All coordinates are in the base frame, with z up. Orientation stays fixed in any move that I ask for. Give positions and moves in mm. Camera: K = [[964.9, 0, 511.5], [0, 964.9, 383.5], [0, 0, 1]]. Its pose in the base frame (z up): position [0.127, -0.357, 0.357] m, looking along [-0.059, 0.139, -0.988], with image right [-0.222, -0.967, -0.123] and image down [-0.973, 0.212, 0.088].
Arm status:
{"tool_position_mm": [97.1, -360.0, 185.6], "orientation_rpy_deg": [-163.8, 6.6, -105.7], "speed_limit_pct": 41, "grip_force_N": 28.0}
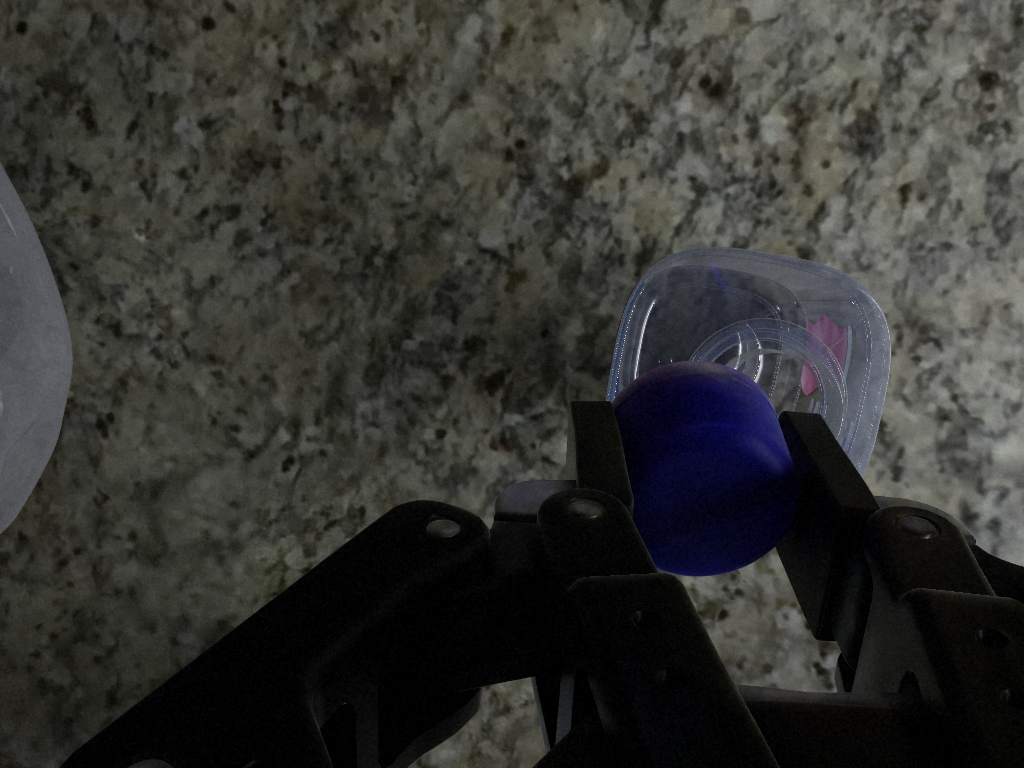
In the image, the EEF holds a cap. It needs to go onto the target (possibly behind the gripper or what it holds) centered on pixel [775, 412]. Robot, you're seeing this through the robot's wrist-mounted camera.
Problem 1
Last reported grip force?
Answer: 28.0 N

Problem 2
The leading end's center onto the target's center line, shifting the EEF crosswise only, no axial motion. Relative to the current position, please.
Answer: [-0.1, -16.5, 0.0]

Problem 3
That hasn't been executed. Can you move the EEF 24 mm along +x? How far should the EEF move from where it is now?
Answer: [24.0, 0.0, 0.0]
